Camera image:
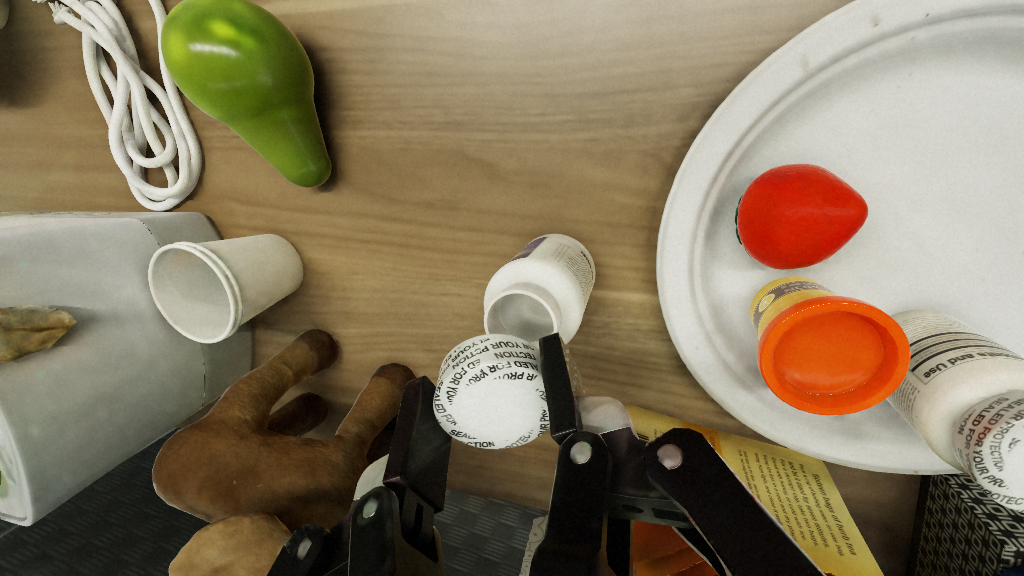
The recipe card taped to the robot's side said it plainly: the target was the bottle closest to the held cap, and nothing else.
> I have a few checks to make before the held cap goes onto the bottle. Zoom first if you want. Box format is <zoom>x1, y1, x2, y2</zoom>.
<zoom>390, 240, 650, 500</zoom>
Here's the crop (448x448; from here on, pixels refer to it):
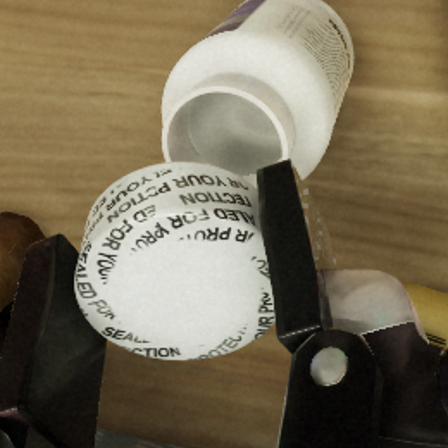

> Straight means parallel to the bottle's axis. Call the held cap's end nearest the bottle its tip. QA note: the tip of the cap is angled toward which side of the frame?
Left

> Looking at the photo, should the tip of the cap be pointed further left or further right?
It should be pointed further right.

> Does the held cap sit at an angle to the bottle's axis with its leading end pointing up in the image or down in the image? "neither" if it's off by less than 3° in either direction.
up

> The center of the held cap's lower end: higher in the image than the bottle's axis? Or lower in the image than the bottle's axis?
lower

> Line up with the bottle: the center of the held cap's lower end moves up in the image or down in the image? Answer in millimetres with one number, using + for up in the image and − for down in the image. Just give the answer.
4.4
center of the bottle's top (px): (223,148)
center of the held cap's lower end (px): (181,231)
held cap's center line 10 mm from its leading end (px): (180,268)
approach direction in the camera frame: [0.28, -0.31, 0.91]
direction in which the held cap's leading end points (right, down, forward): [-0.02, -0.54, 0.84]
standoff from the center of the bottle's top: 32.6 mm
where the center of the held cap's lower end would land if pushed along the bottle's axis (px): (223,164)
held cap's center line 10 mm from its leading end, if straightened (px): (164,257)
